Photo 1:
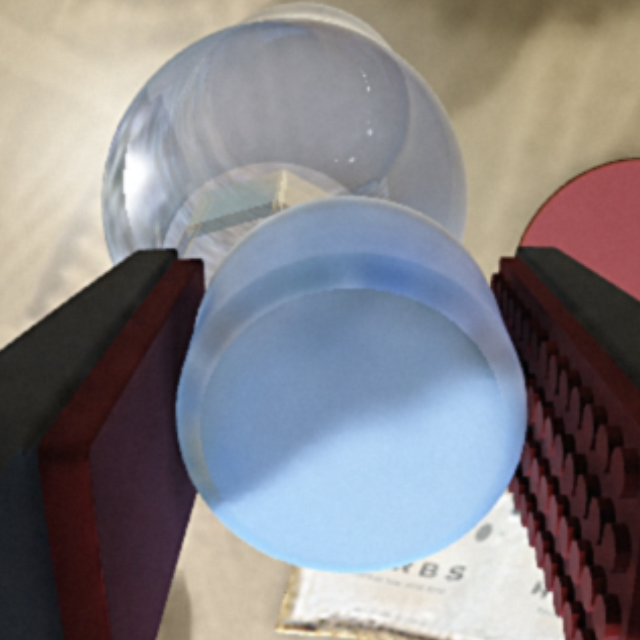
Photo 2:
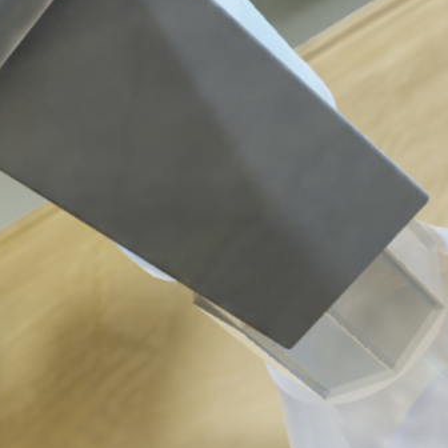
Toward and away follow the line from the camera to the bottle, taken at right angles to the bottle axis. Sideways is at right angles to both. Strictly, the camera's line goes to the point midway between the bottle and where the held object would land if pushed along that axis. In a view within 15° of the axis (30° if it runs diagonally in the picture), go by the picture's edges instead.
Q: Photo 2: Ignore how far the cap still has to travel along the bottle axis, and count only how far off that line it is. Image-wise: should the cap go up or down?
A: Down

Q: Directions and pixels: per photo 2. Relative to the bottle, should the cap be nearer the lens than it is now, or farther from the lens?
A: Nearer

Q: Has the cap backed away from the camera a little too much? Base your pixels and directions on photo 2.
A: Yes
